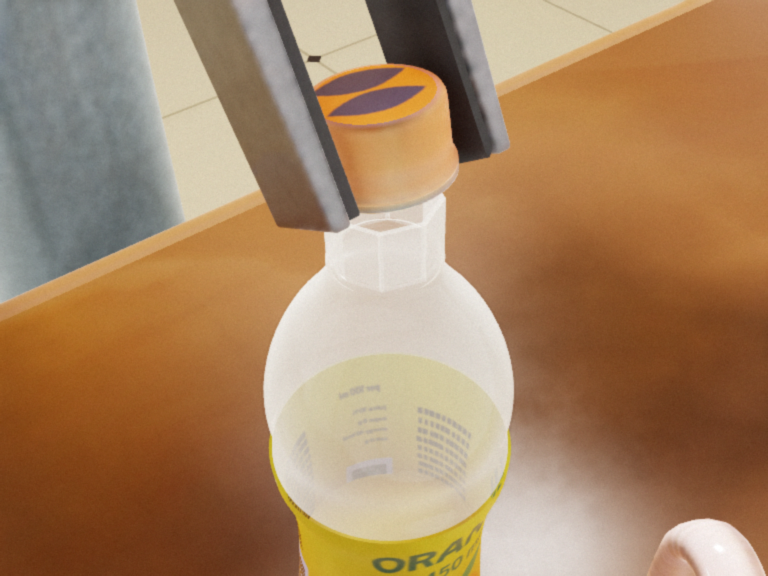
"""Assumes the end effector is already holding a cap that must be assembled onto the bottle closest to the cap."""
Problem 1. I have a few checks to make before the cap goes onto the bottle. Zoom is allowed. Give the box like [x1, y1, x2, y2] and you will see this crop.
[270, 40, 510, 280]
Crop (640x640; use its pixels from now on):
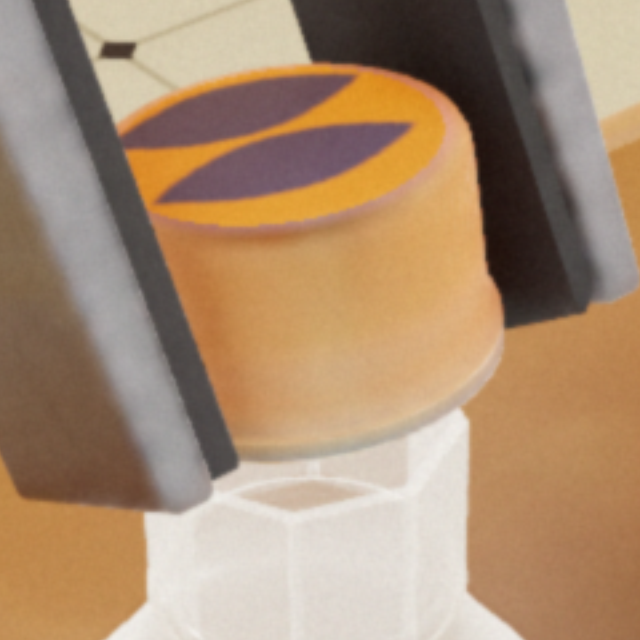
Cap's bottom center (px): (303, 356)
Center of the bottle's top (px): (301, 418)
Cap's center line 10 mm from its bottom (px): (289, 252)
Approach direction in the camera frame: [0.03, 0.75, 0.66]
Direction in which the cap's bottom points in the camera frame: [0.11, 0.79, 0.61]
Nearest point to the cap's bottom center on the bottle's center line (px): (298, 353)
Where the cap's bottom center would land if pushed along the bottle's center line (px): (305, 420)
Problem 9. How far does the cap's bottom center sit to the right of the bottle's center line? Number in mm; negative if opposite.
+0.4
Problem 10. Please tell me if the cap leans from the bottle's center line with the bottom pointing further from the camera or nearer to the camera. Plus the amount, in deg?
4° nearer
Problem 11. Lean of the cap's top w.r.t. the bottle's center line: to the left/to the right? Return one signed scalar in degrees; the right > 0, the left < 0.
-4
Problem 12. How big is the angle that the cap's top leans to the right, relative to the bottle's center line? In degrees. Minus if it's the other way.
-4
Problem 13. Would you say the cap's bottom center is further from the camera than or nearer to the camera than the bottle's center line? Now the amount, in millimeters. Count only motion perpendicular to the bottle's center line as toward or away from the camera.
0.4 mm nearer
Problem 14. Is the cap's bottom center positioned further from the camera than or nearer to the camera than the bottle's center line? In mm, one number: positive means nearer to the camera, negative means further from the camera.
+0.4
